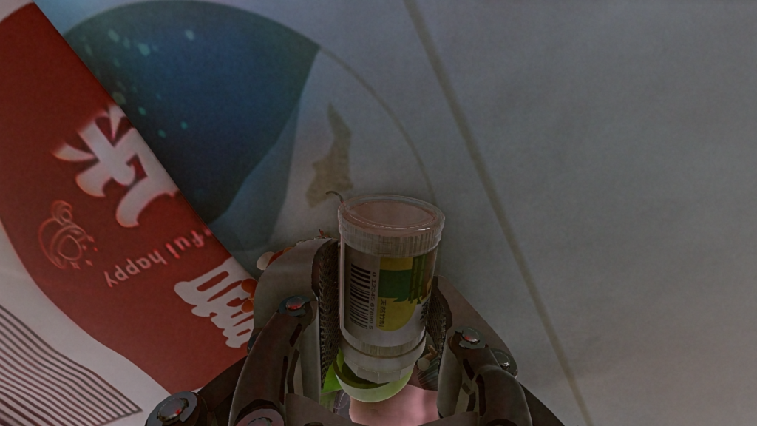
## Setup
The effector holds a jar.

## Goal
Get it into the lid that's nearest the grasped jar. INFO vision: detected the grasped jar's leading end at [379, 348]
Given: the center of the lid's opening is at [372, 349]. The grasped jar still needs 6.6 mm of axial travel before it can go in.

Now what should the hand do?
Tilt the jar's tail end 13° left and 3° away from the camera, pivoting on its leading end. Move the jar 3.9 mm left and 7.1 mm away from the camera. Then slide it straight in.
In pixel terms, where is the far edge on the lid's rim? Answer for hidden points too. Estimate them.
[366, 323]
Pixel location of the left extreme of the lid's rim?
[336, 360]
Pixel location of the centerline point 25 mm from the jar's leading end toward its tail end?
[383, 307]
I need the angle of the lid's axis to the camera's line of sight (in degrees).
44
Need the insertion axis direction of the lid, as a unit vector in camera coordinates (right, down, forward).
[0.18, 0.92, 0.34]
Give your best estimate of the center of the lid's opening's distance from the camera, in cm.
15.8 cm
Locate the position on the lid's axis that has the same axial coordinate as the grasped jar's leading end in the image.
[370, 339]
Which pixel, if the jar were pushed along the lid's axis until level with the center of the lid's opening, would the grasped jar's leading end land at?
[382, 357]
